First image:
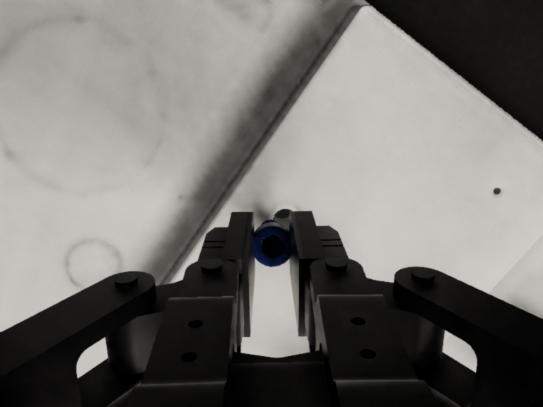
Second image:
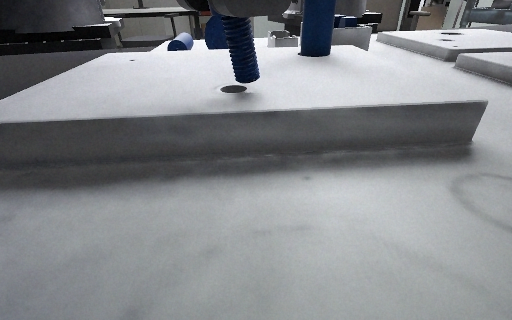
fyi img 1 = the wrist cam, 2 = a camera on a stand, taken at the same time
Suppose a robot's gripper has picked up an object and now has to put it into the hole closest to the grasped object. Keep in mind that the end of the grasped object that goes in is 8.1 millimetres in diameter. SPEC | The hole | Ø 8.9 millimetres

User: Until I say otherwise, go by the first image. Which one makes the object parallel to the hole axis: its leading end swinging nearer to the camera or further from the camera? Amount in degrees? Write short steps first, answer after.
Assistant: If it were straight, the object would be seen about 22° from end-on
It's seen about 10° from end-on
Its rear end leans 22 - 10 = 12° nearer to the camera, so its leading end points further from the camera
Answer: nearer, 12°
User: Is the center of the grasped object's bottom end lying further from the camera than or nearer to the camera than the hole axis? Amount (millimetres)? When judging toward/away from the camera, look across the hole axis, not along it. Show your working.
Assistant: The first image: leading end at [270, 230], hole at [285, 220]
The second image: leading end at [247, 78], hole at [233, 88]
Let g be the gap along the axis, d the offset away from the first image's camera, and s the offset to the right in the first image
s ≈ -5.8 mm
In the first image it looks 2.5 mm out along the axis: 0.37 g + 0.93 d + 0.04 s = 2.5
In the second image it looks 3.0 mm out along the axis: 0.96 g + 0.19 d + 0.21 s = 3.0
Solving: g = 4.1 mm, d = 1.3 mm
Answer: further, 1.3 mm
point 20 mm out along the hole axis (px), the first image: [289, 242]
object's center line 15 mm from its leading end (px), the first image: [271, 238]
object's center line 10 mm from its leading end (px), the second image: [241, 47]
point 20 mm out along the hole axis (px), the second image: [229, 23]
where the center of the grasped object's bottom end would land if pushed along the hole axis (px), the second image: [248, 90]
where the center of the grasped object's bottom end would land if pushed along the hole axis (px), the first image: [270, 226]
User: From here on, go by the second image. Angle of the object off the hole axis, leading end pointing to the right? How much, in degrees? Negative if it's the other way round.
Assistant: 9
